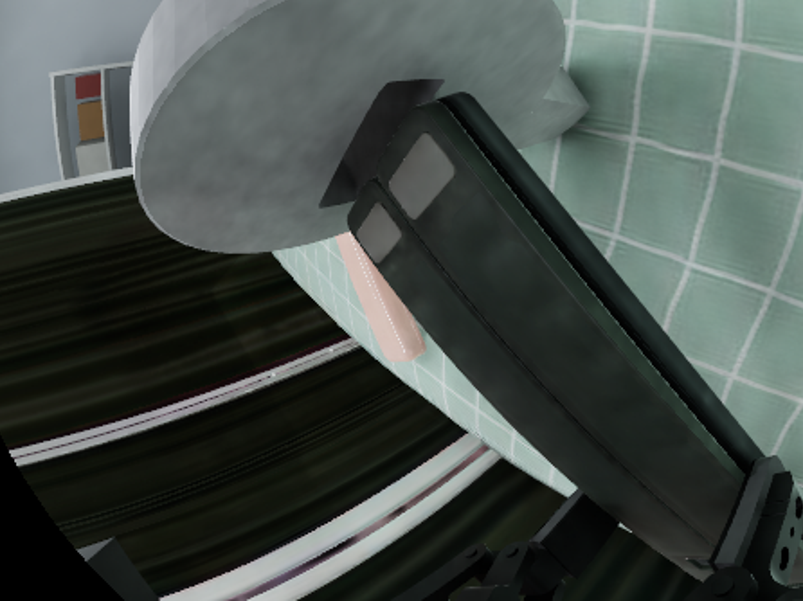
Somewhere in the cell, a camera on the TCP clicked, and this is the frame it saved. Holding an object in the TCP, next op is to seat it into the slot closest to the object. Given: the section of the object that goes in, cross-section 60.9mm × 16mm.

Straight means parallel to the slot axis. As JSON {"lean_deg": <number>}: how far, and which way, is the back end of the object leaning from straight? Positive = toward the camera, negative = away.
{"lean_deg": -6}
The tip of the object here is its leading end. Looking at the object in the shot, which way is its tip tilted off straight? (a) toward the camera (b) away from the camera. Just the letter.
a
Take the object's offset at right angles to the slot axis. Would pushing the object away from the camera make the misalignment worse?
No
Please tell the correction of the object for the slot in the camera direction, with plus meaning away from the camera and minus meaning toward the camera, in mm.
+3.5 mm
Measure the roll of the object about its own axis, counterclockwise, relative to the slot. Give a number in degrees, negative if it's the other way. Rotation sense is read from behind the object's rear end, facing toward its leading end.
2
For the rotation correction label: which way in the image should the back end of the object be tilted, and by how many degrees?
Left, 10°
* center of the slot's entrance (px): (369, 153)
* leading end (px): (391, 162)
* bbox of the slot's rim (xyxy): [316, 79, 446, 210]
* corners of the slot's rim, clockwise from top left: (386, 79), (446, 79), (361, 199), (316, 210)
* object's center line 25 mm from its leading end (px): (447, 236)
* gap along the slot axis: 6.8 mm
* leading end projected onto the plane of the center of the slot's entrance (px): (382, 141)
